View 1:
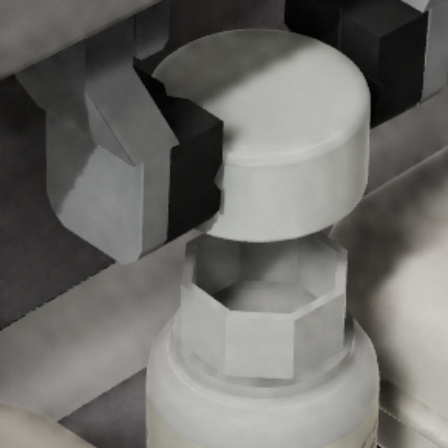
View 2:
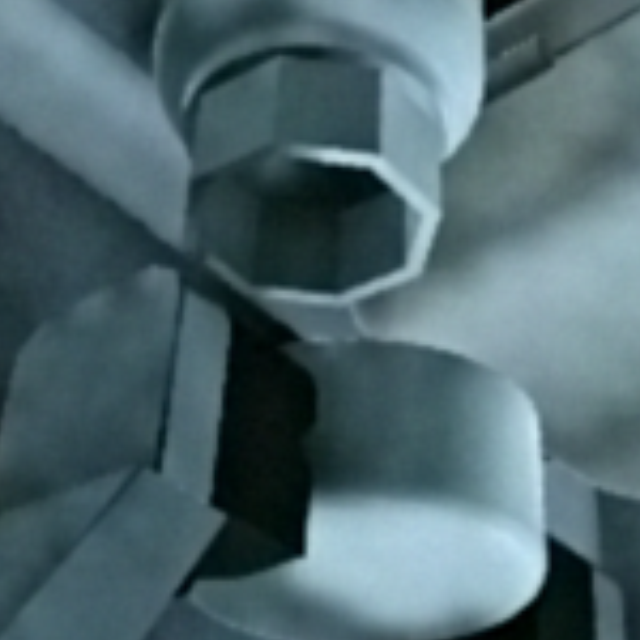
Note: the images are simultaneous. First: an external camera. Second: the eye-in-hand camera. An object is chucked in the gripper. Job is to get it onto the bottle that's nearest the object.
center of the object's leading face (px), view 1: (257, 175)
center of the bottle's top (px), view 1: (265, 267)
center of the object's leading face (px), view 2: (359, 431)
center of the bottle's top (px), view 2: (308, 229)
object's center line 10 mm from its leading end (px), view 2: (356, 538)
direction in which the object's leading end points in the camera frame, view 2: [0.02, -0.67, 0.74]
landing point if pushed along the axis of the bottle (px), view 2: (365, 243)
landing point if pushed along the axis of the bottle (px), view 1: (255, 291)
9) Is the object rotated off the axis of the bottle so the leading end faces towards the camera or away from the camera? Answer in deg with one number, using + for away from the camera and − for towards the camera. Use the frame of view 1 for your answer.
0
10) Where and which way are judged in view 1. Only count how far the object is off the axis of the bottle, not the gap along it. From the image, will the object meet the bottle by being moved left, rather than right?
No
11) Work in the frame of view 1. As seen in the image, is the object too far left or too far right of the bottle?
Too far left
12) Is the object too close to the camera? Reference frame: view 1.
Yes.
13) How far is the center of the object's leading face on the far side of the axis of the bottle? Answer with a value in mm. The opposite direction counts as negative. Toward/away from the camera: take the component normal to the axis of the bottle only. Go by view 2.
1.7
